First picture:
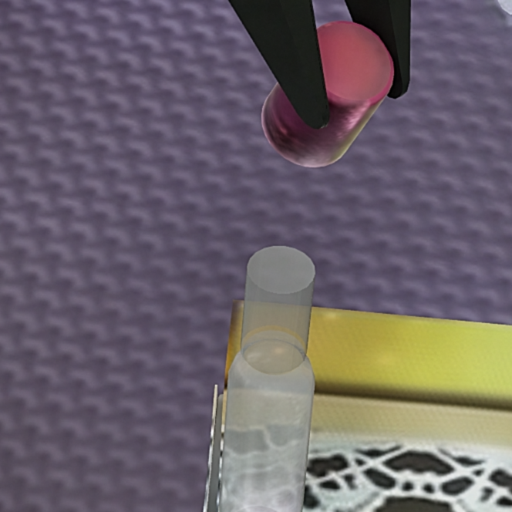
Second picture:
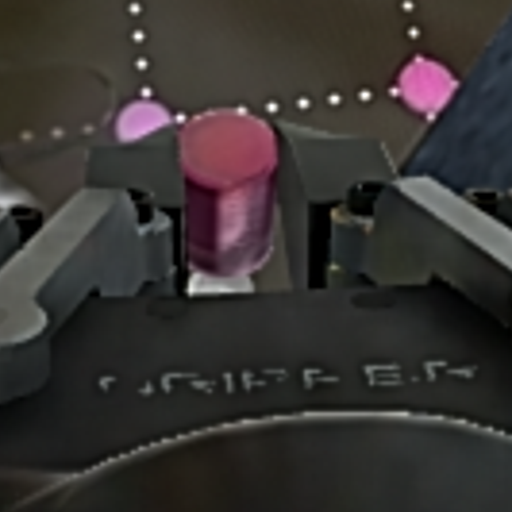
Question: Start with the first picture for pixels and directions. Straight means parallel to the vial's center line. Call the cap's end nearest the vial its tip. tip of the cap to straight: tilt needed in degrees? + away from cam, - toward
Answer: -18°
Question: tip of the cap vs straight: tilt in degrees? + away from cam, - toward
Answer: +18°
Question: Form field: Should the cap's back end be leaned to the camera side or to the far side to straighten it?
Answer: The back end should be leaned 18° to the far side.
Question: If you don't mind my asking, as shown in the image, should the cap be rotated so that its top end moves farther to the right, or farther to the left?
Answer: Its top end should move 16° farther to the left.
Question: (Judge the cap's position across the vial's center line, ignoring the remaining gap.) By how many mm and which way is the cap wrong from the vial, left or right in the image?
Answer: 2.0 mm right
